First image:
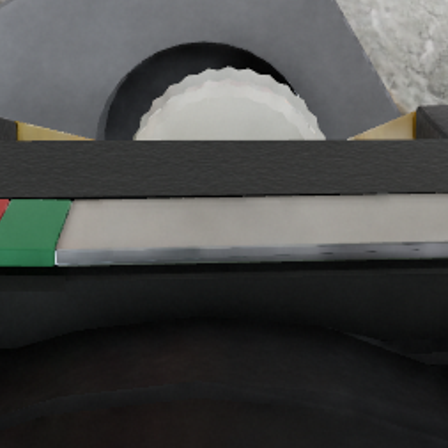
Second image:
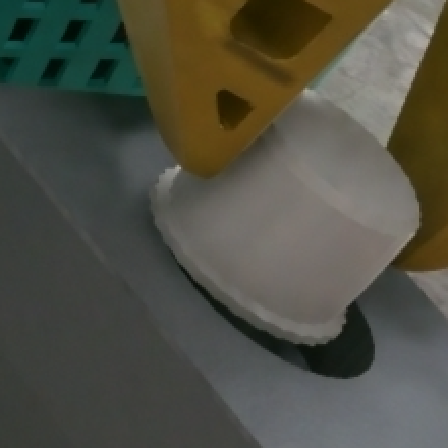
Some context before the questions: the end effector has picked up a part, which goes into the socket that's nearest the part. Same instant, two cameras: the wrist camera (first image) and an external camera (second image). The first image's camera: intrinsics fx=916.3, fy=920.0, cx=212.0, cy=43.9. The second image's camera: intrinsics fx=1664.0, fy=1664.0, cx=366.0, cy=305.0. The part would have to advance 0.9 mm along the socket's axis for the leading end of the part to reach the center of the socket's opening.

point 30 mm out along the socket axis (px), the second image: (403, 122)
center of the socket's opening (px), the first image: (203, 152)
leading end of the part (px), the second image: (247, 257)
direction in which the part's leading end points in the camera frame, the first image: [0.03, -0.02, 1.00]
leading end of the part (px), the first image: (228, 166)
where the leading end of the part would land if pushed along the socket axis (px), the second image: (243, 261)
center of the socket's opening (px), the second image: (270, 281)
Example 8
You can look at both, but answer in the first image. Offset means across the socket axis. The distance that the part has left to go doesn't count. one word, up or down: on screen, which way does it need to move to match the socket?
up
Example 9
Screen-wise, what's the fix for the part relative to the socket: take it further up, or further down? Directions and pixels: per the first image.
Take it further up on the screen.
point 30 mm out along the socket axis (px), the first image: (198, 187)
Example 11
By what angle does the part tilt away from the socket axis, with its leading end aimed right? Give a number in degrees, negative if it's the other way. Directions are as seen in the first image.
+1
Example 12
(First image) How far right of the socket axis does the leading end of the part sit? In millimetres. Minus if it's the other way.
+4
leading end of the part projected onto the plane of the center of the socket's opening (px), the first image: (228, 165)
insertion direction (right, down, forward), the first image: [0.02, -0.04, 1.00]
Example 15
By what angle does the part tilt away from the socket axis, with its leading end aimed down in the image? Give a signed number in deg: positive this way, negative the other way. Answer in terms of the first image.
+1
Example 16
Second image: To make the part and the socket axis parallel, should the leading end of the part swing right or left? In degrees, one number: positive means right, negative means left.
+1
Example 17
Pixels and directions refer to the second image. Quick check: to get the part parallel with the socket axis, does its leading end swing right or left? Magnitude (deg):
right, 1 degree
